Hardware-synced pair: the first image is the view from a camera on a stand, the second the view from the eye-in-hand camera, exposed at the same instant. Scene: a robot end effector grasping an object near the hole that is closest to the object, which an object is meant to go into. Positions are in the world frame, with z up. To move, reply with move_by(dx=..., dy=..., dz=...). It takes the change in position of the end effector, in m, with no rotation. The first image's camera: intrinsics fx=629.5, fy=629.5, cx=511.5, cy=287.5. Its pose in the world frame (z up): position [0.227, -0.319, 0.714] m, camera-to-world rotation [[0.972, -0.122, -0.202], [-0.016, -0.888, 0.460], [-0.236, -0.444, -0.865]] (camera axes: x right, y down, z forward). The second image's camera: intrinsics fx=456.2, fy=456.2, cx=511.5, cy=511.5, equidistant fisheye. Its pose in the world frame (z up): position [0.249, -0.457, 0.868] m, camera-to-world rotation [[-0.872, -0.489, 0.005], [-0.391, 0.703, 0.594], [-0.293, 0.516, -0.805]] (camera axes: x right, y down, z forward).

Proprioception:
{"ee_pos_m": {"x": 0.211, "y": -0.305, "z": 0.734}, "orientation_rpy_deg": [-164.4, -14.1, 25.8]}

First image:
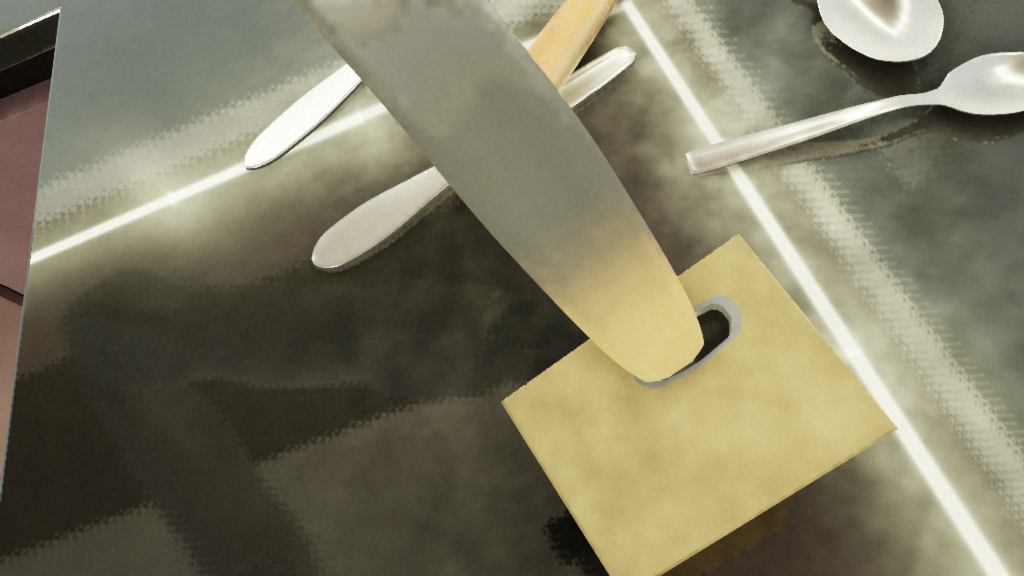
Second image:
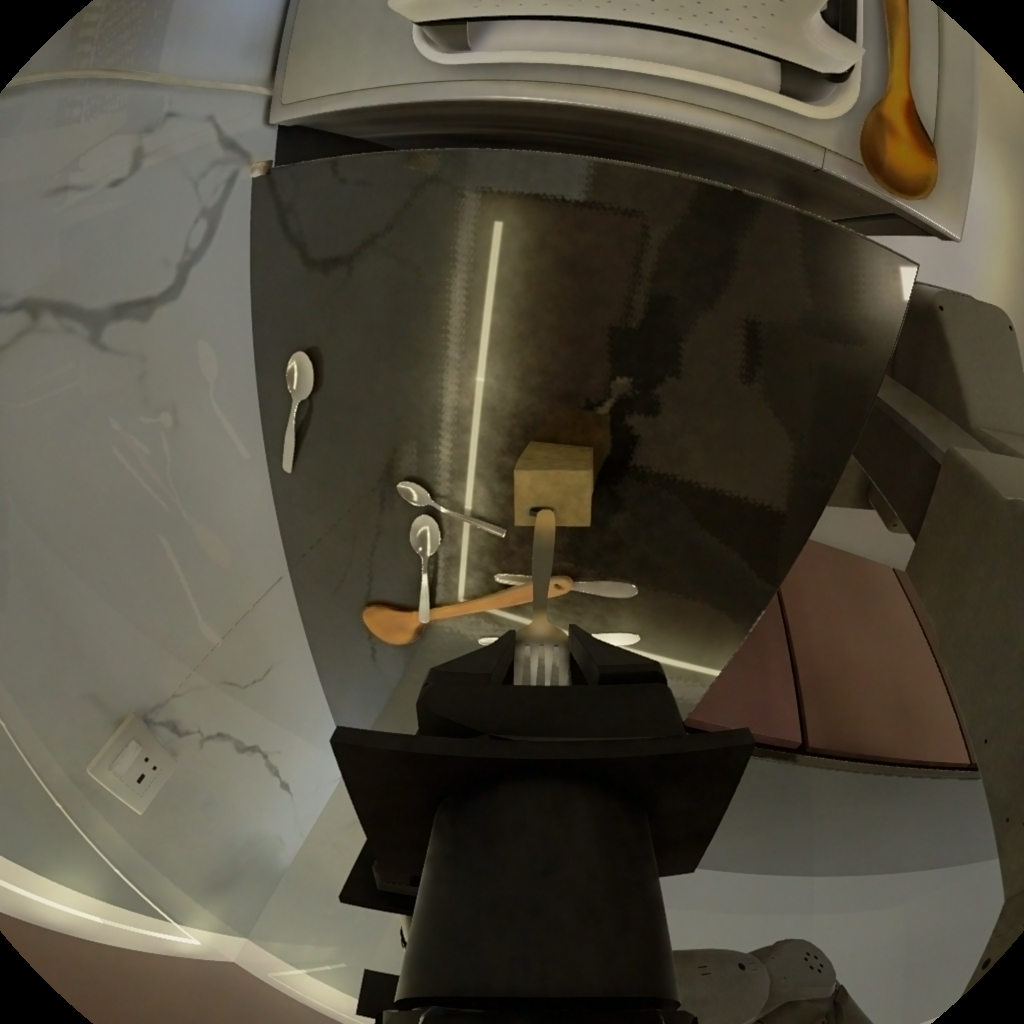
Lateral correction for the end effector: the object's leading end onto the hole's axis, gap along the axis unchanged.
move_by(dx=0.001, dy=0.004, dz=0.001)
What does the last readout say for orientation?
[-164.4, -14.1, 25.8]
